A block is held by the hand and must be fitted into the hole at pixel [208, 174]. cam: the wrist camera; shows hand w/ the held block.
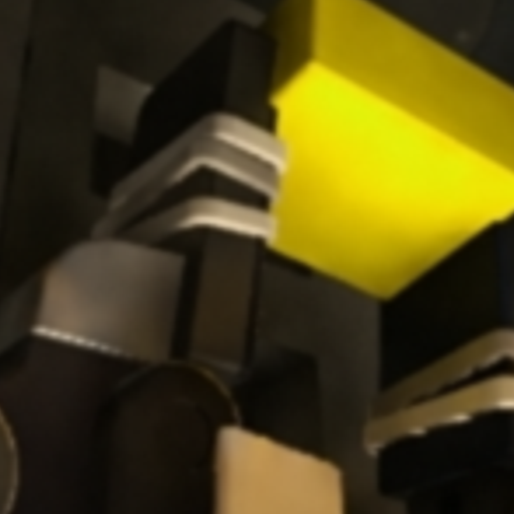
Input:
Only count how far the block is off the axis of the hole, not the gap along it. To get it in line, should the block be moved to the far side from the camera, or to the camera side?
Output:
To the far side from the camera, 8.2 mm.
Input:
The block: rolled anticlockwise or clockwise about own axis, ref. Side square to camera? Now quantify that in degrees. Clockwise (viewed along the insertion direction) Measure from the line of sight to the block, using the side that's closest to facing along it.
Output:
36° anticlockwise
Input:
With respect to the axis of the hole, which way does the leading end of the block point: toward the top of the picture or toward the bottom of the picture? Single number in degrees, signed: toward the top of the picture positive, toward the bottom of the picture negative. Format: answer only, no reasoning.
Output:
-6
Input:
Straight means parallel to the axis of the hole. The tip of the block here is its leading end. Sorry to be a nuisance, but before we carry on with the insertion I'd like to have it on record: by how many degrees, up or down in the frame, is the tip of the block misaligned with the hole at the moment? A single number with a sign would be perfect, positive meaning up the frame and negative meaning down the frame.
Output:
-6°
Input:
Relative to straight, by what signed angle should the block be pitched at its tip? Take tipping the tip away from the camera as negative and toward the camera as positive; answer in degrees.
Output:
+3°
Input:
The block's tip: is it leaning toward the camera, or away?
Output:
away
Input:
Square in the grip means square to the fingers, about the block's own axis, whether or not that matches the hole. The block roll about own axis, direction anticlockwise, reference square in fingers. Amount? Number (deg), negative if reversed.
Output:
-5
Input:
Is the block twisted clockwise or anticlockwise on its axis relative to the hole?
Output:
Clockwise
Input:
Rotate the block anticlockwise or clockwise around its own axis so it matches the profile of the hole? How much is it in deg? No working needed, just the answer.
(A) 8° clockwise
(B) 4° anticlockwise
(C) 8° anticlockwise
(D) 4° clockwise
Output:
C
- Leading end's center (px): (285, 204)
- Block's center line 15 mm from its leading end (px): (361, 141)
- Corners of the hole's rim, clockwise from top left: (99, 63), (303, 159), (312, 280), (87, 192)
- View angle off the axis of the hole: 50°
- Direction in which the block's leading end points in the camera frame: [-0.61, 0.59, 0.53]
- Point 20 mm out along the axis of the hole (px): (307, 105)
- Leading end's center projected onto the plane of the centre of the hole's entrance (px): (209, 252)
